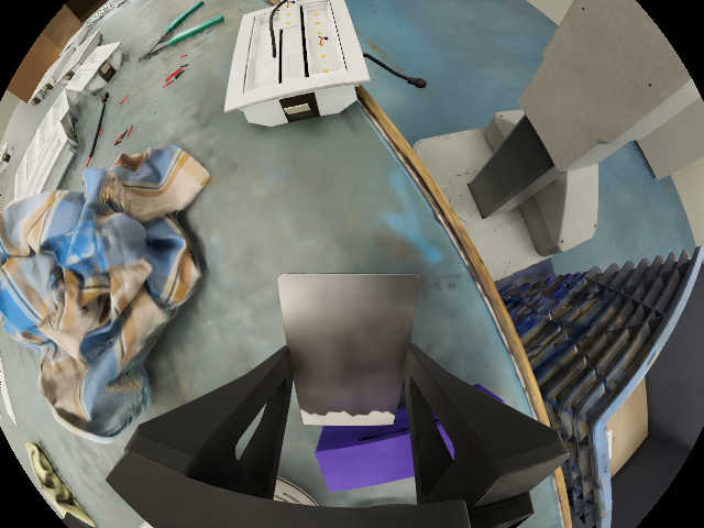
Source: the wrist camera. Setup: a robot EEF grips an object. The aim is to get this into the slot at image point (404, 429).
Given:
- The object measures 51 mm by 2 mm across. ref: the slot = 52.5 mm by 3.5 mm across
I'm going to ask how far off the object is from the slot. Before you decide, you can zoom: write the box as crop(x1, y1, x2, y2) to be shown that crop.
crop(170, 188, 510, 528)
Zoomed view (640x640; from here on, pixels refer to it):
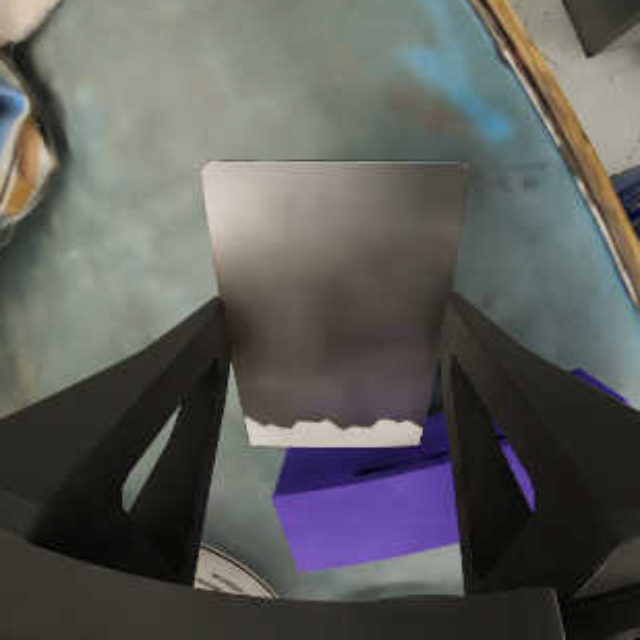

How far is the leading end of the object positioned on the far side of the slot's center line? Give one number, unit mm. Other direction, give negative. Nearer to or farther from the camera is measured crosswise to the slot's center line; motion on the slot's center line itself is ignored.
4.5

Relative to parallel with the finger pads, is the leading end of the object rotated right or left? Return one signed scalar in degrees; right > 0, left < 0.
0

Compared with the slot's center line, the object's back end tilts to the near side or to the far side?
near side

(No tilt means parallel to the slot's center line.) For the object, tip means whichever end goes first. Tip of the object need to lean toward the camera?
Yes

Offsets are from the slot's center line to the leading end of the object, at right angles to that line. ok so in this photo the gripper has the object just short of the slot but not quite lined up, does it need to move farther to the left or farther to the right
farther to the right

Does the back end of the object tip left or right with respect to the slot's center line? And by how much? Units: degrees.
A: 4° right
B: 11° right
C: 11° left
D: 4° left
B

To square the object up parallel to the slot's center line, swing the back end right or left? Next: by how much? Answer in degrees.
left, 11°
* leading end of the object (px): [334, 445]
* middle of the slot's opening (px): [441, 454]
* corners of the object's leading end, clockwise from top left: [251, 439], [418, 440], [419, 445], [250, 445]
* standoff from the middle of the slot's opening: 9.8 mm
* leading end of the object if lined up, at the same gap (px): [434, 427]
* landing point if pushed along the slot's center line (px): [342, 472]
